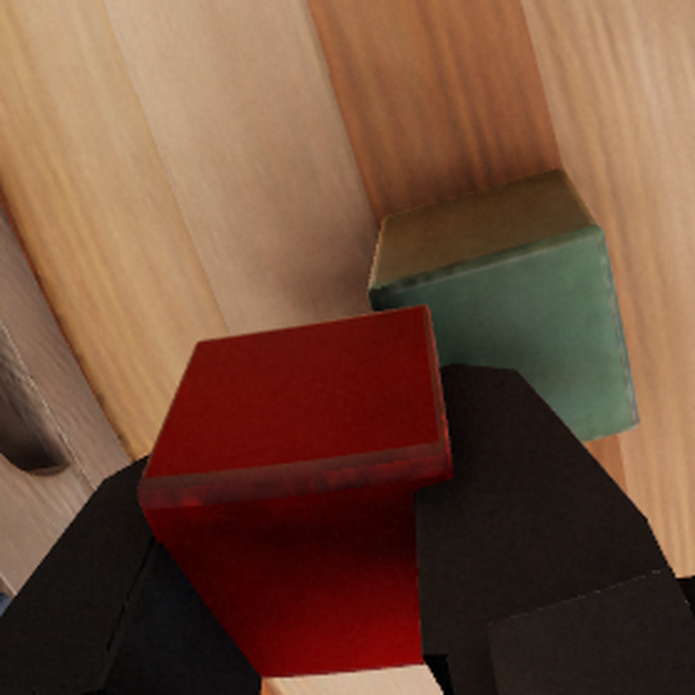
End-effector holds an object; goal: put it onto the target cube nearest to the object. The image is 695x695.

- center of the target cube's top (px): [513, 367]
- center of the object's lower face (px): [335, 420]
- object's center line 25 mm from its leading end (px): [324, 562]
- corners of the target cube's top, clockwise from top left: [361, 291], [604, 225], [644, 430], [432, 484]
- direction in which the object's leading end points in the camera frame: [-0.01, -0.35, 0.94]
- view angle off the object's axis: 35 deg
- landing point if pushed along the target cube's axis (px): [338, 409]
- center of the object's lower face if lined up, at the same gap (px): [515, 378]
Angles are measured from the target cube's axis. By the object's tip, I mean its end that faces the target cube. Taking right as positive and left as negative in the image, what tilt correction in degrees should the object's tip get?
4°
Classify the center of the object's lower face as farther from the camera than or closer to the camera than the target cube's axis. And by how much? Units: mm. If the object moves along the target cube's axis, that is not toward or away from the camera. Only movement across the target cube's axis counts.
farther, 7 mm
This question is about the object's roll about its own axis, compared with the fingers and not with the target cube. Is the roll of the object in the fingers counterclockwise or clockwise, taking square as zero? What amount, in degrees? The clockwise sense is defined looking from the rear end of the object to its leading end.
clockwise, 8 deg
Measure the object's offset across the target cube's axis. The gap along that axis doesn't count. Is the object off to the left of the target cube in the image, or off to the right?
It's off to the left.
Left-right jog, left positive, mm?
-22 mm
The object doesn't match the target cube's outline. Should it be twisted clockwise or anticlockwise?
anticlockwise
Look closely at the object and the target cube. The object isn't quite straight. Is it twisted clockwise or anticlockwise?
clockwise
